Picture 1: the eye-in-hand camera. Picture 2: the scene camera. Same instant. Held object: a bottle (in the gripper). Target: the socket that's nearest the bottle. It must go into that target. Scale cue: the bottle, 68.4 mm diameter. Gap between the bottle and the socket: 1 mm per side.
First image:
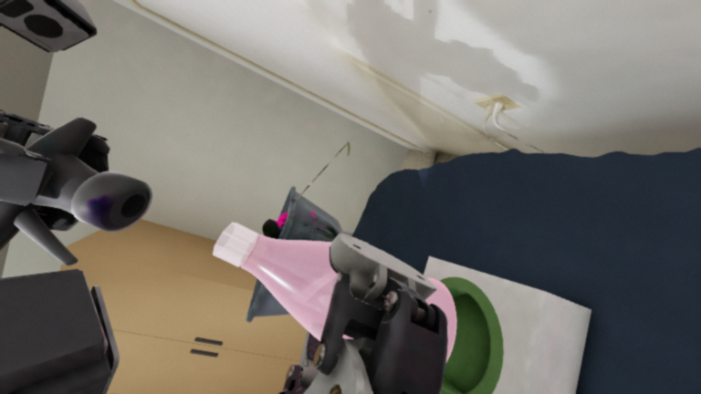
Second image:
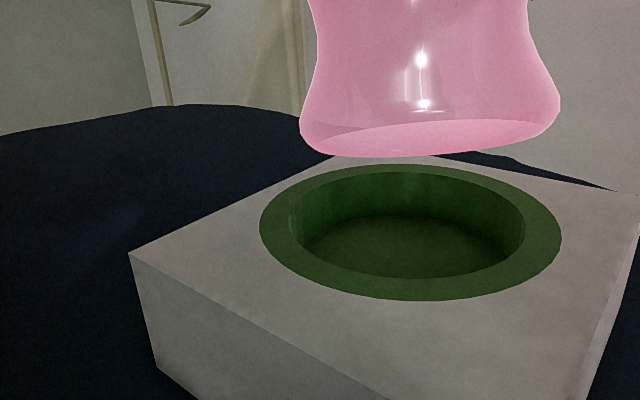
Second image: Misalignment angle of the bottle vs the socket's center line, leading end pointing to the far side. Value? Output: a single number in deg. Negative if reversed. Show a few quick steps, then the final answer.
If it were straight, the bottle would be seen about 73° from end-on
It's seen about 82° from end-on
Its back end leans 82 - 73 = 9° to the far side, so its leading end points to the near side
=> -9
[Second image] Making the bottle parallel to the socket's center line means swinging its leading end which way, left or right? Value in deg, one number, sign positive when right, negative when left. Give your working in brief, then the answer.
Leading end at [423, 135]
30 mm back along its center line: [416, 22]
If it were straight, that would be at [428, 21]
The difference has a component of 11.5 px left
At about 3.94 px/mm, that's 11.5 / 3.94 = 2.9 mm
Its back end leans asin(2.9 / 30) = 6° that way, so its leading end points right
=> -6
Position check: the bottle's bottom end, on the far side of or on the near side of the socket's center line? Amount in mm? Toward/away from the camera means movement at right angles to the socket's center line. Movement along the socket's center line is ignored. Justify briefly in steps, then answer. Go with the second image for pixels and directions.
The second image: leading end at [423, 135], socket at [402, 213]
The first image: leading end at [427, 328], socket at [449, 335]
Let g be the gap along the axis, d the offset away from the second image's camera, and s the offset to the right in the second image
s ≈ 5.0 mm
In the second image it looks 22.3 mm out along the axis: 0.9 g + 0.44 d - 0.01 s = 22.3
In the first image it looks -0.2 mm across the axis (down is positive): -0.98 d - 0.22 s = -0.2
Solving: g = 25.3 mm, d = -0.9 mm
=> Near side, 0.9 mm
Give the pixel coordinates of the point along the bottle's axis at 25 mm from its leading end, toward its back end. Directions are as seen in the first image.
[396, 315]
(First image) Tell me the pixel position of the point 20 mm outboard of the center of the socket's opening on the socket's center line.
[428, 329]
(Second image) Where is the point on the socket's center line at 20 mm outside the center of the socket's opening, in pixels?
[404, 151]
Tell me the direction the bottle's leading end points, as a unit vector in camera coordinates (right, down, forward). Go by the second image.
[0.11, 0.96, 0.26]
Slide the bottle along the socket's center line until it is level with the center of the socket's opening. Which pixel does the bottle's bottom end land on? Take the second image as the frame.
[419, 215]
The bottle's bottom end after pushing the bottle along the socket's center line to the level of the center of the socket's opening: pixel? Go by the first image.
[454, 336]
